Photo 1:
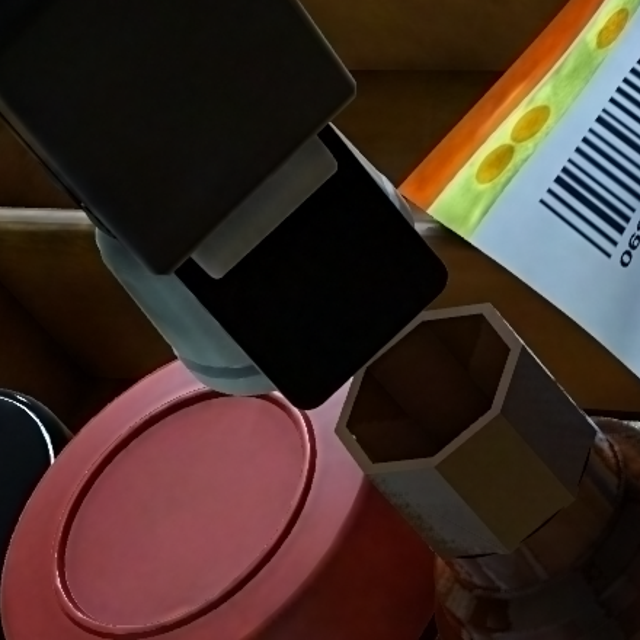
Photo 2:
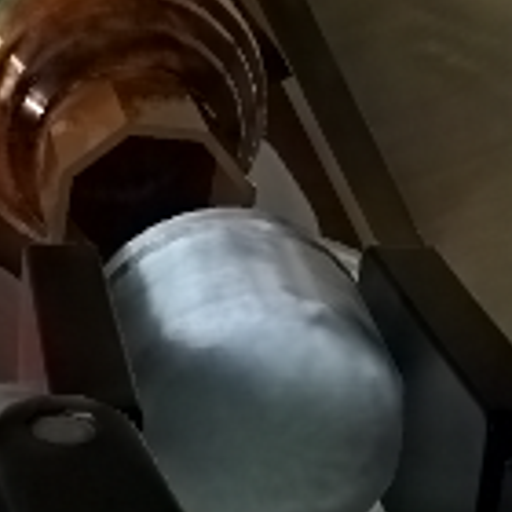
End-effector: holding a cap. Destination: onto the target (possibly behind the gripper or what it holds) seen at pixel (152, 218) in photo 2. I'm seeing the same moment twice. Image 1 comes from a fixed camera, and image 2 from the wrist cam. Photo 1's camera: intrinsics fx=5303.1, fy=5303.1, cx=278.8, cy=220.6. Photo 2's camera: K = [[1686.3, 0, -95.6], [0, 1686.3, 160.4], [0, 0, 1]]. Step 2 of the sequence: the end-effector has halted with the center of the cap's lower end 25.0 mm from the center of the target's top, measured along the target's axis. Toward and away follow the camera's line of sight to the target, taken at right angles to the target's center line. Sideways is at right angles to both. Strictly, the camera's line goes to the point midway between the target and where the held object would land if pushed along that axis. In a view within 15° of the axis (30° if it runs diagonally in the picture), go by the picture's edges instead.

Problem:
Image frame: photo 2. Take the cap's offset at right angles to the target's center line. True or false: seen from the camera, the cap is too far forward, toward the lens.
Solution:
False
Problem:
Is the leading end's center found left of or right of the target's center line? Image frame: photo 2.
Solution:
Right
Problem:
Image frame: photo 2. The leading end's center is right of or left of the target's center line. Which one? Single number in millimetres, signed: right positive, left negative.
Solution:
1.8
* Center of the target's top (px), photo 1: (427, 387)
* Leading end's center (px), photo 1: (298, 287)
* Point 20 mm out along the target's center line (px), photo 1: (333, 279)
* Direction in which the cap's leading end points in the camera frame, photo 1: [0.52, 0.62, 0.59]
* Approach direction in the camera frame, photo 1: [0.53, 0.61, 0.59]
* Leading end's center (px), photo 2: (219, 341)
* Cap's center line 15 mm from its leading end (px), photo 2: (247, 410)
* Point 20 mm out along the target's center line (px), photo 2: (179, 290)
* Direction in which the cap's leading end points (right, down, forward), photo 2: [0.00, -0.33, 0.95]
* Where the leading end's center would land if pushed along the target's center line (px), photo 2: (181, 247)
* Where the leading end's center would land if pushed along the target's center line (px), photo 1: (418, 423)
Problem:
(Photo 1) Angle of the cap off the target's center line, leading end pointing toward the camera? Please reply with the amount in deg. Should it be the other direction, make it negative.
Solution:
0
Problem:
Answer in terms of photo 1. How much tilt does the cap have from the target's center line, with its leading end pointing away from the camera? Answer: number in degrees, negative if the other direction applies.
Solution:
0
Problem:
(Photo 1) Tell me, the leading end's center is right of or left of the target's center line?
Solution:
Left
